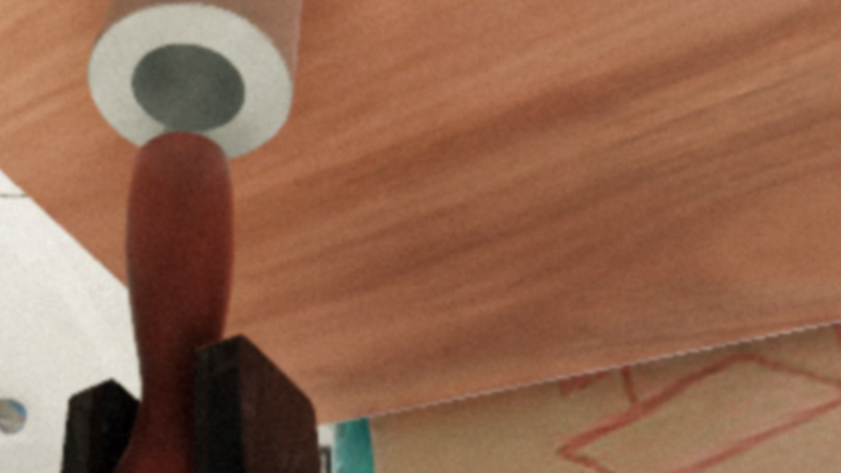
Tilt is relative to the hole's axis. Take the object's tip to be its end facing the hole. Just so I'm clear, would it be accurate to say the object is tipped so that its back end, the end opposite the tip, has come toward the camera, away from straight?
Yes
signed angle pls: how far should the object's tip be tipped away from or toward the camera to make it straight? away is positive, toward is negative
-3.0°
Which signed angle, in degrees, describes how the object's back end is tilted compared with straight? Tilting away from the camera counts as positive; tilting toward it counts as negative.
-3.0°
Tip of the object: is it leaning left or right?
Left.
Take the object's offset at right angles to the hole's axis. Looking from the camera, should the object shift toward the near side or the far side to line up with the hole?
Near side
